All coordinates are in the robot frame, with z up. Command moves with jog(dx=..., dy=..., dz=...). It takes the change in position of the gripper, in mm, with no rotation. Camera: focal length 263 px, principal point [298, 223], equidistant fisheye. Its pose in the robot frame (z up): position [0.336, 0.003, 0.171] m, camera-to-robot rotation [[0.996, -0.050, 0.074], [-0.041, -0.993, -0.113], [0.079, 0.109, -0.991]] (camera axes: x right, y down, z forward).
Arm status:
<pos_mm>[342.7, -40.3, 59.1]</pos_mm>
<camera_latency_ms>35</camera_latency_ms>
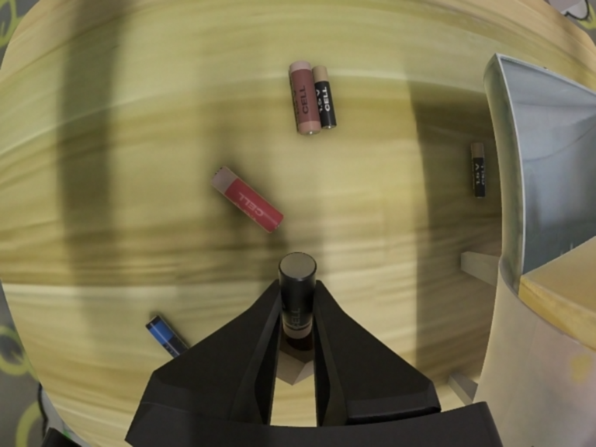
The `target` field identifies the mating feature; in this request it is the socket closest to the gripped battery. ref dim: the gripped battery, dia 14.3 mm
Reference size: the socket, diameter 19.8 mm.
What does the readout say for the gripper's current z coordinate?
59.1
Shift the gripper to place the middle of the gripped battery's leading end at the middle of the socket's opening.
jog(dx=2.4, dy=-2.8, dz=2.2)
